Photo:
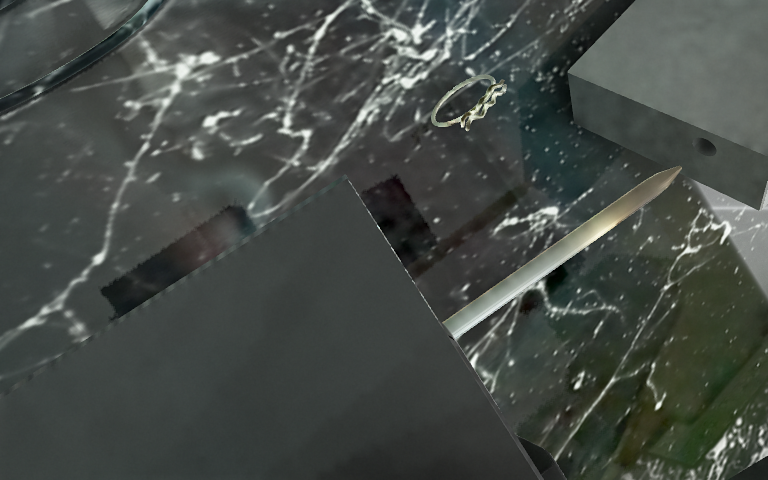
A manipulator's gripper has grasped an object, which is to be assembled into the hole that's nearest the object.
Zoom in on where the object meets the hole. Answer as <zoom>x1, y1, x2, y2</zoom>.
<zoom>600, 130, 750, 280</zoom>
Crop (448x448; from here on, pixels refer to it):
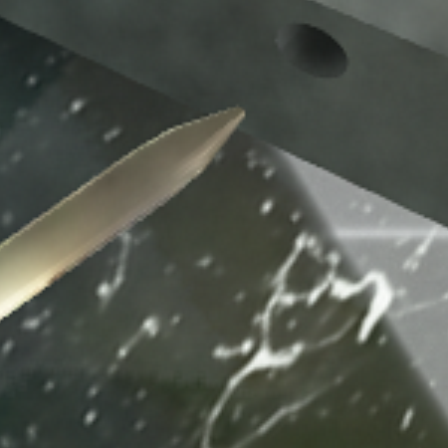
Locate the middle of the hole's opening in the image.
(311, 50)
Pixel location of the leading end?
(240, 111)
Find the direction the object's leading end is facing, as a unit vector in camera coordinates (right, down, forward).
[0.82, -0.55, 0.14]
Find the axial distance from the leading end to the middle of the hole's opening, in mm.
5.3 mm
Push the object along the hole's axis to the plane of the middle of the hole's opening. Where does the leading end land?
(278, 68)
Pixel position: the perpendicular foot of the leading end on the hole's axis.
(272, 94)
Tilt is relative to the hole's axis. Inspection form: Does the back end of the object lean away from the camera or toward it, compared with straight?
The back end leans 2° toward the camera.
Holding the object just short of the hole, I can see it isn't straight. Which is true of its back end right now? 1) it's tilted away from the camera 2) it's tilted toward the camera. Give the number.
2
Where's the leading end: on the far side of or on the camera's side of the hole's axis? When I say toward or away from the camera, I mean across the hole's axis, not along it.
Far side
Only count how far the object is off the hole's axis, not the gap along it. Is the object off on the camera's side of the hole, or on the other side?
the other side
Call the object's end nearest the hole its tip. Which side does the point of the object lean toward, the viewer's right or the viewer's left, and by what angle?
The viewer's right, 12°
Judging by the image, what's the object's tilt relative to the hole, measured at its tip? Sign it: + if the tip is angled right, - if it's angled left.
12°
